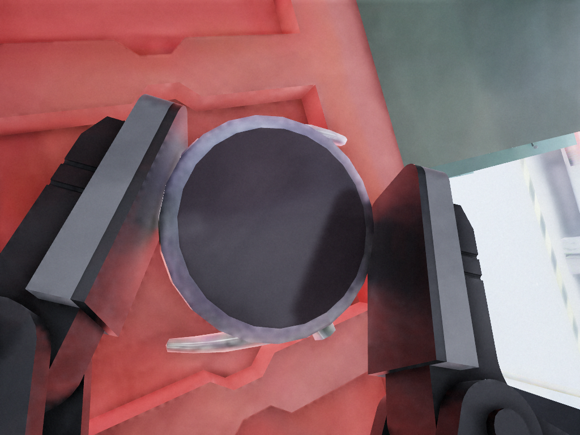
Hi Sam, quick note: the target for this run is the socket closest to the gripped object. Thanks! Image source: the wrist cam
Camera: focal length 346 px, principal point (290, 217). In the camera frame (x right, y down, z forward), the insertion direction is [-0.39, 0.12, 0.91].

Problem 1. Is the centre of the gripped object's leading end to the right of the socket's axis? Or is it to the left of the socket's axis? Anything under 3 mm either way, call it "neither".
right
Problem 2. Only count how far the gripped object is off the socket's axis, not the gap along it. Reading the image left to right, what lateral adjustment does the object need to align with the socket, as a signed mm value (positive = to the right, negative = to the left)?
-10.3 mm
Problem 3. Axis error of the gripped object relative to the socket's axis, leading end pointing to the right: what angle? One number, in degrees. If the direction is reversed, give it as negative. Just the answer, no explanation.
0
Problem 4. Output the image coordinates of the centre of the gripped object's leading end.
(265, 229)
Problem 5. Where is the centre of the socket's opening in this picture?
(205, 232)
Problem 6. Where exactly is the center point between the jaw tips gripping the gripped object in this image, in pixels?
(288, 180)
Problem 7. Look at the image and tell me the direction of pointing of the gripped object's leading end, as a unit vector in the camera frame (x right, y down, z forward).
[-0.39, 0.13, 0.91]
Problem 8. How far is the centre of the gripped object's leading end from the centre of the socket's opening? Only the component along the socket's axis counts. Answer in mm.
Unclear from nearly end-on: probably 11 to 22 mm. A look from the side would settle it.
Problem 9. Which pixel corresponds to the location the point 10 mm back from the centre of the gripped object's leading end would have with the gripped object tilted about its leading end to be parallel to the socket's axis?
(281, 225)
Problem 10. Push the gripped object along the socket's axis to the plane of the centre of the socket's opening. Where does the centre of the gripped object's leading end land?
(244, 235)
